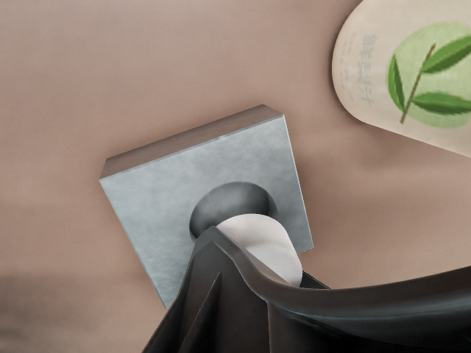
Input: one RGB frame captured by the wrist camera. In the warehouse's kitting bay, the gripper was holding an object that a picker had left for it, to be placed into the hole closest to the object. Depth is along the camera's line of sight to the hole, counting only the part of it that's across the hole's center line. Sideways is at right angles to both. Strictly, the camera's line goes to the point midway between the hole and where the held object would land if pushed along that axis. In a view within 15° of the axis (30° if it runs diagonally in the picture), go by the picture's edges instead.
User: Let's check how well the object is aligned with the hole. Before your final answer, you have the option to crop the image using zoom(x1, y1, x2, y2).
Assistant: zoom(160, 170, 330, 340)
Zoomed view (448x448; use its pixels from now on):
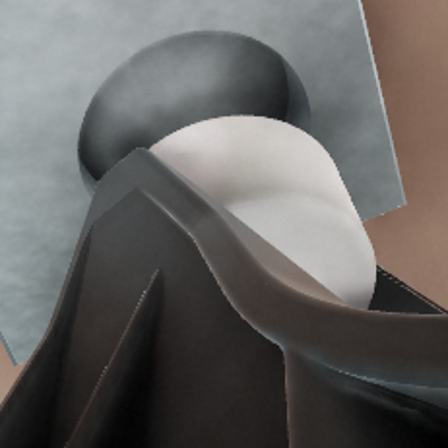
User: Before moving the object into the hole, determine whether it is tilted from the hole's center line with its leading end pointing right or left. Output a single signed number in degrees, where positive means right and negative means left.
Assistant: 7
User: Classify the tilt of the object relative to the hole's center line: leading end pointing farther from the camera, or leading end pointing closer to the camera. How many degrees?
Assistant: closer, 4 deg
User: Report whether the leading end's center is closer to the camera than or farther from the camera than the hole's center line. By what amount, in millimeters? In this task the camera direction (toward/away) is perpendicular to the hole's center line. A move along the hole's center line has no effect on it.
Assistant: farther, 9.4 mm
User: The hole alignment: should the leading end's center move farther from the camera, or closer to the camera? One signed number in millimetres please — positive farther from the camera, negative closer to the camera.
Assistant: -9.4
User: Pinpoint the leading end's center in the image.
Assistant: (227, 212)
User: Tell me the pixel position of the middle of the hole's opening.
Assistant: (198, 142)
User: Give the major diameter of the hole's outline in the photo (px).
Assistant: 240 px
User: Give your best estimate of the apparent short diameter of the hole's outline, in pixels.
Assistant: 204 px
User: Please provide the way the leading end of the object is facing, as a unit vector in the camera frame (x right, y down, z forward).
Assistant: [-0.16, -0.46, 0.87]
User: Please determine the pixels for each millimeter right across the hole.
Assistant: 5.8
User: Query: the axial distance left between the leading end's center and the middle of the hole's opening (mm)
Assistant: 8.6 mm
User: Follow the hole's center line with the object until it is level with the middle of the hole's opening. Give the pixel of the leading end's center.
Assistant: (213, 185)
